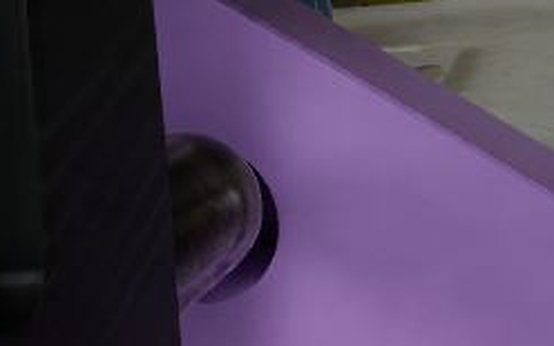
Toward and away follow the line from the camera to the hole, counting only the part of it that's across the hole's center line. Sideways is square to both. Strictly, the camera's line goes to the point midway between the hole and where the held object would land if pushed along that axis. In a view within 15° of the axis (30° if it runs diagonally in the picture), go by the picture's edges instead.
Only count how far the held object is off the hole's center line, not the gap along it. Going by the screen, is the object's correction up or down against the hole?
The correction is down on the screen.

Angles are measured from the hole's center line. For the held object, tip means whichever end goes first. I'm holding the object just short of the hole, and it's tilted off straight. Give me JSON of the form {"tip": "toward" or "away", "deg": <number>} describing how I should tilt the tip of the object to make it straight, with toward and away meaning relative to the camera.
{"tip": "away", "deg": 3}

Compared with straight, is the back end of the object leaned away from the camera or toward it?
Away from the camera

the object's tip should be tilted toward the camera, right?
no

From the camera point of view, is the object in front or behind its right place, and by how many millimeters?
In front, 6.8 mm

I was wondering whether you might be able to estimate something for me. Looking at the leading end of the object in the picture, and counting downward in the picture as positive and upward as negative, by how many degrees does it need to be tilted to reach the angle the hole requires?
+6°
